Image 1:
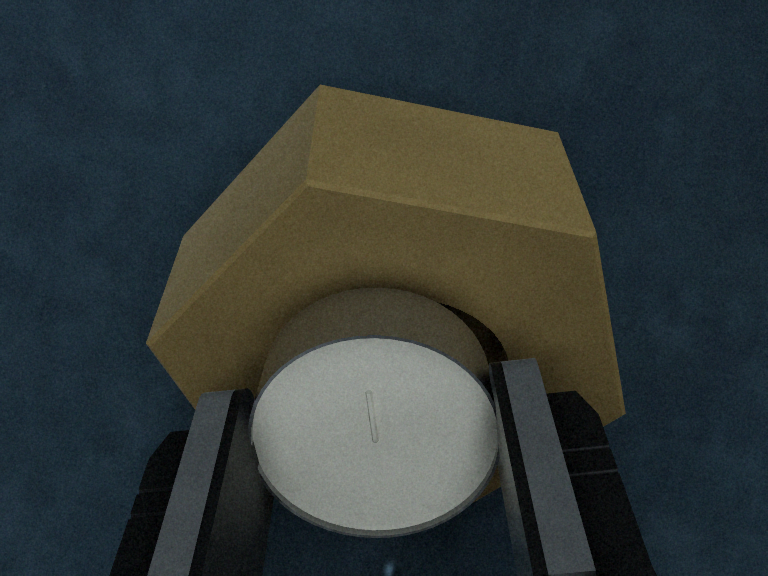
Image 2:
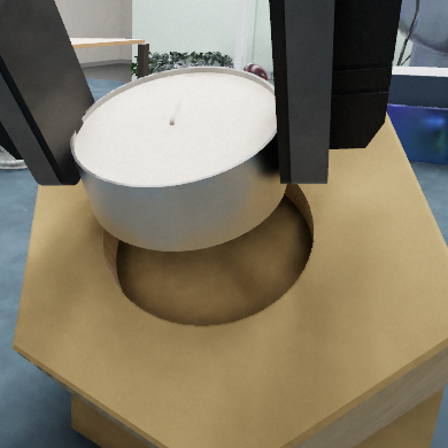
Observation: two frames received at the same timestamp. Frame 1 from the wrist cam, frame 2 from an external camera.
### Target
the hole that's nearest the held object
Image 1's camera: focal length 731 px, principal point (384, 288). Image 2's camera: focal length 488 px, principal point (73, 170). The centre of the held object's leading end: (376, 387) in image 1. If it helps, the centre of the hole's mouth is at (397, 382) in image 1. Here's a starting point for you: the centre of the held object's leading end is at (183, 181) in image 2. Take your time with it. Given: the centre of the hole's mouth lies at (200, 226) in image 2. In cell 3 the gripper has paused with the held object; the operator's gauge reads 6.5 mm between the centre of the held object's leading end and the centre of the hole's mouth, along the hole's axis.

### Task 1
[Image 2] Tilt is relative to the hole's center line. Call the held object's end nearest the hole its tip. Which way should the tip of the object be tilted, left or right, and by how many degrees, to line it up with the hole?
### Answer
Right, 5.7 degrees
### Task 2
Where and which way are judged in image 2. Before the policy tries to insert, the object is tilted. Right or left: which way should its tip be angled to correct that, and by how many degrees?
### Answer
Right, 5.7 degrees
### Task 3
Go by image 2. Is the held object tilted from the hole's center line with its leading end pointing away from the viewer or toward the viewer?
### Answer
Toward
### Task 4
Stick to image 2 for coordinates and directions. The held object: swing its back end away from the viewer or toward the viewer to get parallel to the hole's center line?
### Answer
Toward
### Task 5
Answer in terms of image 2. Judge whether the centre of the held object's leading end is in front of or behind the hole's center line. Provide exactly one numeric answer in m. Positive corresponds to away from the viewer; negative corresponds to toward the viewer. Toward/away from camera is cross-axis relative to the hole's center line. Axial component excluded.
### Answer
+0.007
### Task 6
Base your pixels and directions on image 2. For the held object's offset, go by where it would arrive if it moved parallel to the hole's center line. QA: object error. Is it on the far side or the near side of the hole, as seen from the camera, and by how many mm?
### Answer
Far side, 7 mm
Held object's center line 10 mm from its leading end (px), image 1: (375, 423)
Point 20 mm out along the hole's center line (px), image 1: (399, 476)
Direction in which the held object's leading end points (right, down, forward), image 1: [0.01, -0.45, 0.89]
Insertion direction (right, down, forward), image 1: [0.00, -0.65, 0.76]
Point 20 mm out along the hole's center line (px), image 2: (178, 164)
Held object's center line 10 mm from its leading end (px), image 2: (175, 140)
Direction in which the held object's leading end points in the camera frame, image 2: [0.29, 0.77, 0.57]
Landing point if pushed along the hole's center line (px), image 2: (189, 199)
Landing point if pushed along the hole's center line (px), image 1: (376, 359)
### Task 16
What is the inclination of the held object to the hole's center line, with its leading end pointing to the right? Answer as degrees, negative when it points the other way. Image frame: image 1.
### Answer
+0.7
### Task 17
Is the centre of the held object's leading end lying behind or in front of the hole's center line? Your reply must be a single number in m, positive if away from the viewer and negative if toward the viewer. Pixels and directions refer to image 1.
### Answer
-0.006
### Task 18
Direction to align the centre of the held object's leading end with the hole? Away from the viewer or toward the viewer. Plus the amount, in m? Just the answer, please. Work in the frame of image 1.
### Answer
0.006 m away
